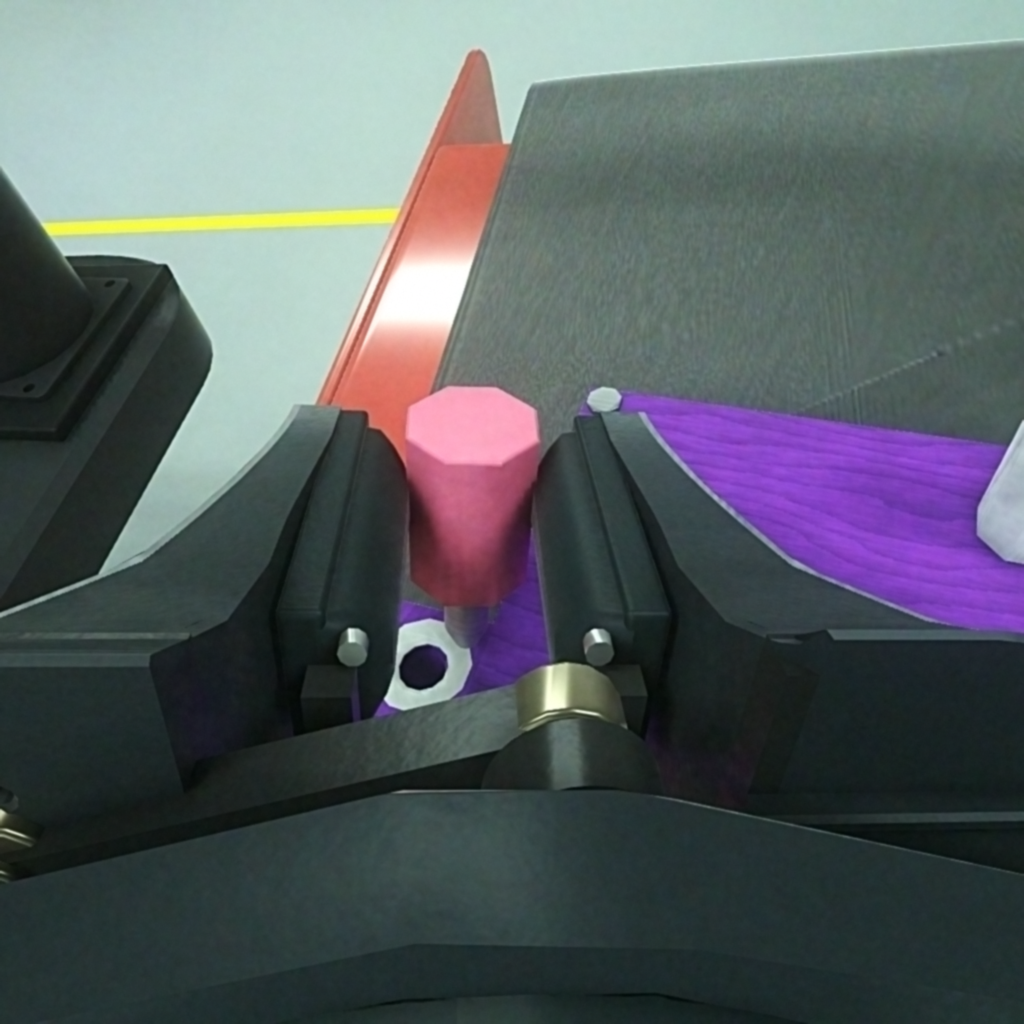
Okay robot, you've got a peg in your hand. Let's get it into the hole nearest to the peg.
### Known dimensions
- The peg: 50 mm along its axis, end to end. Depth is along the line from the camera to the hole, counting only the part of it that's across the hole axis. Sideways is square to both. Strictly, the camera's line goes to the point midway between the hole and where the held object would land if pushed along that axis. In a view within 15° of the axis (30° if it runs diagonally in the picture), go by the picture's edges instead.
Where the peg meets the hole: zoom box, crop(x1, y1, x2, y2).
crop(370, 530, 600, 760)
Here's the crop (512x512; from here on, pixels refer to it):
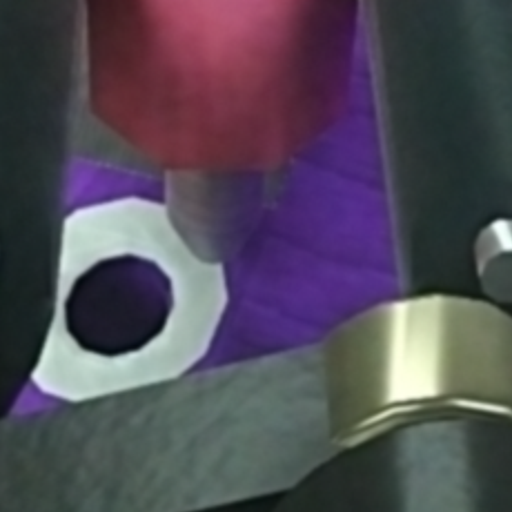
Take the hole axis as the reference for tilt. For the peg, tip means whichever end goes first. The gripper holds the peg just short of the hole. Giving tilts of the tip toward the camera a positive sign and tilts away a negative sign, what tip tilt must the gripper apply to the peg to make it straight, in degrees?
-5°
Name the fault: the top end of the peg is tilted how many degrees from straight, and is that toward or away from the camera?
5 degrees away from the camera
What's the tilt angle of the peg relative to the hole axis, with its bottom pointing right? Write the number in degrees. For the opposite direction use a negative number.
-16
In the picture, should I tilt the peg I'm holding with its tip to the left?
No
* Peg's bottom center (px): [213, 246]
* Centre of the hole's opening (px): [115, 298]
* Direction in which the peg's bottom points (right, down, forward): [-0.06, 0.74, 0.67]
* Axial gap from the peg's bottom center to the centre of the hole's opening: 5 mm
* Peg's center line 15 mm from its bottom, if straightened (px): [174, 155]
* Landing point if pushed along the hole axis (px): [223, 270]
